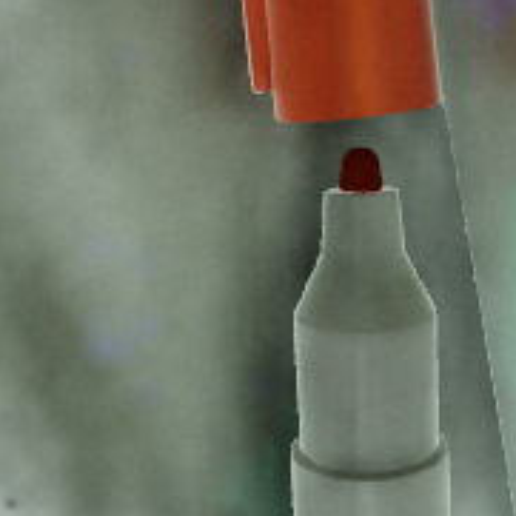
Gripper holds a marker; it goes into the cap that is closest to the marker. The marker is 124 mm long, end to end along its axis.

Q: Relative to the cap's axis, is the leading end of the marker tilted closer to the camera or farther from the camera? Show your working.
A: Leading end at [360, 147]
30 mm back along its center line: [369, 444]
If it were straight, that would be at [391, 435]
The difference has a component of 8.2 px closer to the camera
At about 4.46 px/mm, that's 8.2 / 4.46 = 1.8 mm
Its rear end leans asin(1.8 / 30) = 3° that way, so its leading end points farther from the camera
So: farther
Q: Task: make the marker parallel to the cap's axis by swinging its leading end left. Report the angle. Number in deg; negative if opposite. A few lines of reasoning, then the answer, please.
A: Leading end at [360, 147]
30 mm back along its center line: [369, 444]
If it were straight, that would be at [391, 435]
The difference has a component of 23.2 px left
At about 9.8 px/mm, that's 23.2 / 9.8 = 2.4 mm
Its rear end leans asin(2.4 / 30) = 5° that way, so its leading end points right
So: 5
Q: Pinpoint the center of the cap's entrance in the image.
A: [358, 109]
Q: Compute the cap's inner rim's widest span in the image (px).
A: 146 px
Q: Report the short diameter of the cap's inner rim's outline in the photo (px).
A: 13 px
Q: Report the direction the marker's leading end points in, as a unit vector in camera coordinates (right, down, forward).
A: [-0.02, -0.99, -0.11]
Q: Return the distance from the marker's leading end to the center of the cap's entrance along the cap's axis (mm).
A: 3.3 mm
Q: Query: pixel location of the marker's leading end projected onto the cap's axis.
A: [362, 144]
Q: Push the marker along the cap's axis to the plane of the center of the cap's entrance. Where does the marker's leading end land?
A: [356, 112]
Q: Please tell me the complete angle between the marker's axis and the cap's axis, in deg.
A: 6°
